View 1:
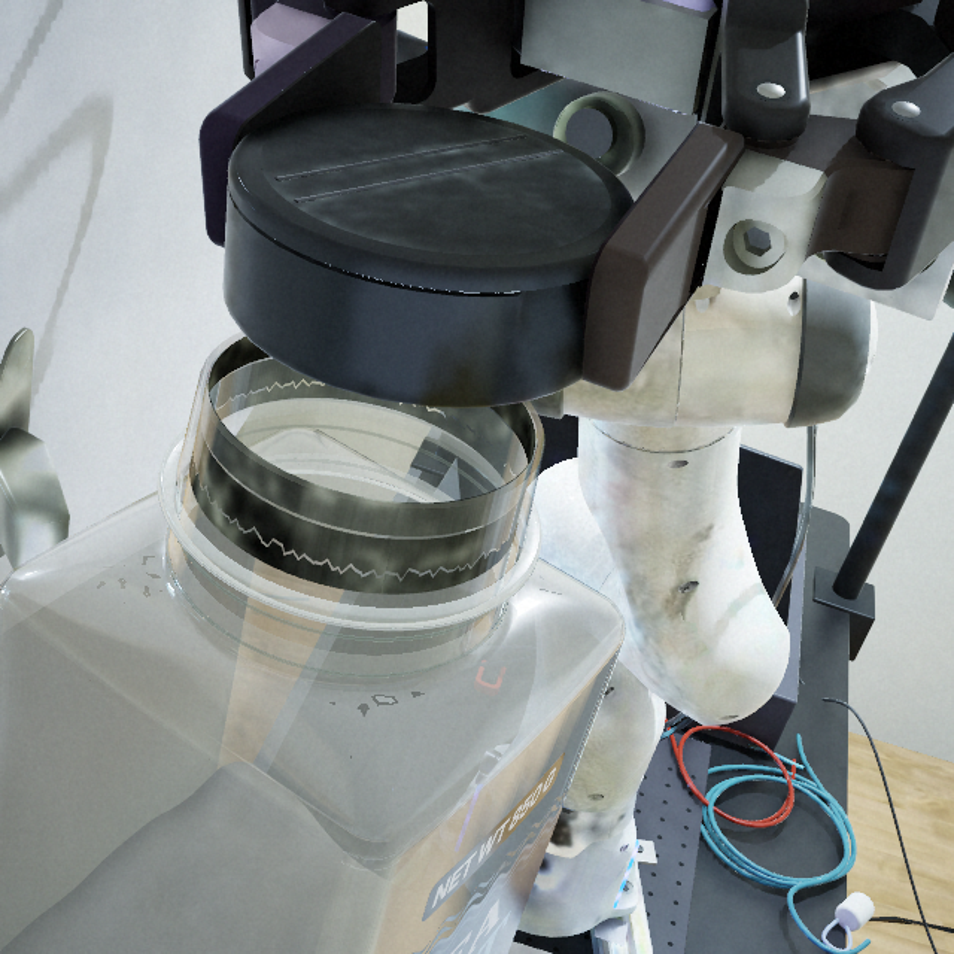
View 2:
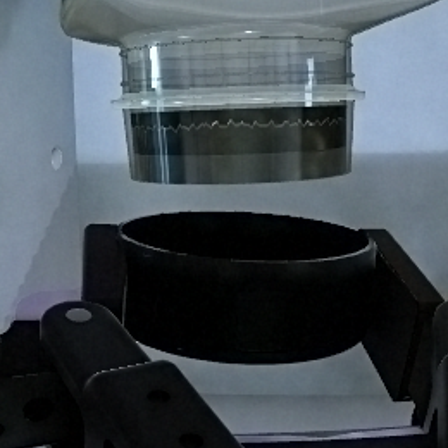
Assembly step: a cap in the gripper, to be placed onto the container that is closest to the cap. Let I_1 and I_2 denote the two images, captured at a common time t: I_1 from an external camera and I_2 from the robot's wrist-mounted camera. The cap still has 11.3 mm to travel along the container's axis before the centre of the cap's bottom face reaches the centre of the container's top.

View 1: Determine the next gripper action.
Tilt the cap's rear end 5° to the right, pivoting on its leading end. Shift the cap 0.30 cm to the left and 1.02 cm toward the viewer. Then push it straight on.
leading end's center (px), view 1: [420, 305]
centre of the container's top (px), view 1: [375, 404]
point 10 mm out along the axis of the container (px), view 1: [389, 341]
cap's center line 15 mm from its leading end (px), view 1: [433, 206]
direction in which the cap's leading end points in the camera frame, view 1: [-0.14, 0.82, 0.56]
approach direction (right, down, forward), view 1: [-0.23, 0.81, 0.54]
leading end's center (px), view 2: [245, 232]
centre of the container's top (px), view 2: [240, 174]
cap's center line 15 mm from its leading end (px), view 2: [240, 302]
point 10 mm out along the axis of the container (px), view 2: [242, 219]
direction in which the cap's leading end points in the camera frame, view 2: [0.03, -1.00, -0.08]
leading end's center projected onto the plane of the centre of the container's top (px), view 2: [244, 178]
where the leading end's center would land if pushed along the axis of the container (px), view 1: [404, 373]
